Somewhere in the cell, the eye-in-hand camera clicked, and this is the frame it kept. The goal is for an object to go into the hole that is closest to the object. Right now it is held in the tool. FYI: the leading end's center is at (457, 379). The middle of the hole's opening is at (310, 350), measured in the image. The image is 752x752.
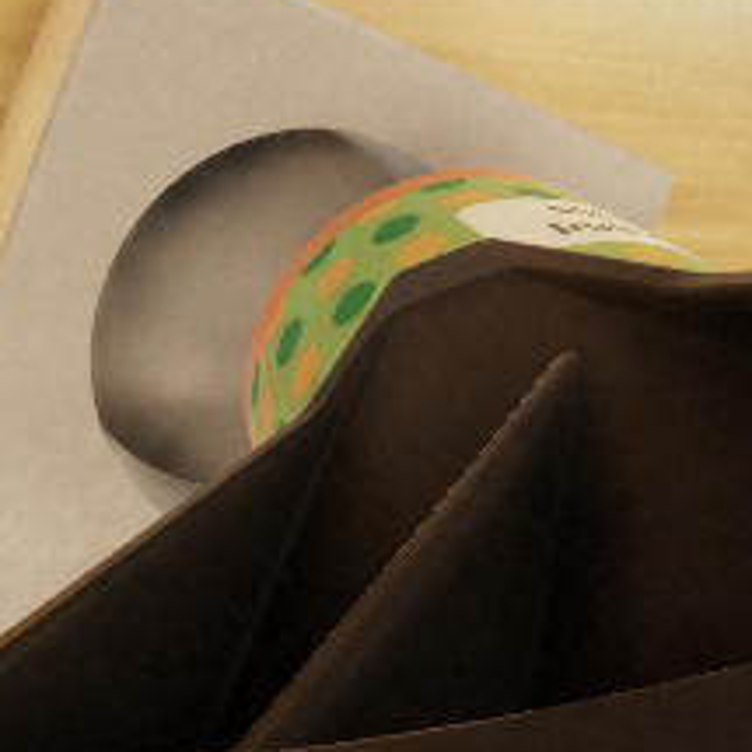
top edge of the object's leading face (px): (464, 168)
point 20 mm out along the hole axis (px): (364, 391)
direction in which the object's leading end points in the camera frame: [-0.35, -0.26, 0.90]
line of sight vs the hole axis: 25.4 deg
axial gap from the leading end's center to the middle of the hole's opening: 12.0 mm
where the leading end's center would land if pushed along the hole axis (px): (421, 356)
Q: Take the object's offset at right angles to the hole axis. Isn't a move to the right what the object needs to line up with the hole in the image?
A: No
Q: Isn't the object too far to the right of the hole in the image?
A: Yes
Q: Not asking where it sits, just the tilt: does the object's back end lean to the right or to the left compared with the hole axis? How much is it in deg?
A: left, 7.4 deg
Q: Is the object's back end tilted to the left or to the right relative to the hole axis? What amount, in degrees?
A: left, 7.4 deg
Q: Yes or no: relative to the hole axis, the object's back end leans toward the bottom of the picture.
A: yes
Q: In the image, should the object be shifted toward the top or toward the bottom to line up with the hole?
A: Toward the top
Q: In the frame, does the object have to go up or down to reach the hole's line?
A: It has to go up in the frame.
